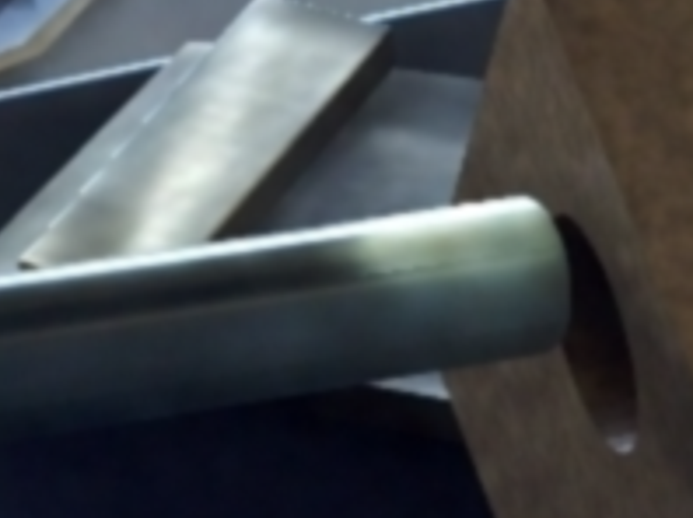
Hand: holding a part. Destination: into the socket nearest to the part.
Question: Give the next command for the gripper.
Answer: Tilt the part's tail end 6° down in the image and 10° farther from the camera, pivoting on its leading end. Shift the part 4.5 mm down in the image and 2.8 mm farther from the camera. Then slide it straight in.

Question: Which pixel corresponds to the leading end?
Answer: [539, 274]

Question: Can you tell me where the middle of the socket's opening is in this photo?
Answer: [591, 333]

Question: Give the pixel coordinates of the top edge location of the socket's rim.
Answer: [557, 213]

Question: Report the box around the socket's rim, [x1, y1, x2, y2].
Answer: [546, 214, 638, 452]

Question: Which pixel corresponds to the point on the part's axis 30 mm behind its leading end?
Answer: [90, 344]

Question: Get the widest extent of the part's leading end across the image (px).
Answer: 159 px

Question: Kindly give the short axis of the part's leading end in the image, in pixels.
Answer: 65 px

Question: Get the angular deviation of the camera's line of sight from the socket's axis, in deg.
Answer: 75°

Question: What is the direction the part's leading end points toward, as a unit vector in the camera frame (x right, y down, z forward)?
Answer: [0.89, -0.13, 0.44]

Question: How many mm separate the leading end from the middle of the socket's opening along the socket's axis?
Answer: 3.0 mm

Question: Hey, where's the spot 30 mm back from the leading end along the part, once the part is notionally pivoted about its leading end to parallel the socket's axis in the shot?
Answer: [81, 402]

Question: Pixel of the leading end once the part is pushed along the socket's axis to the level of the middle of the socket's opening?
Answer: [583, 262]

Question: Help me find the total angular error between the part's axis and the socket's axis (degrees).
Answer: 11°
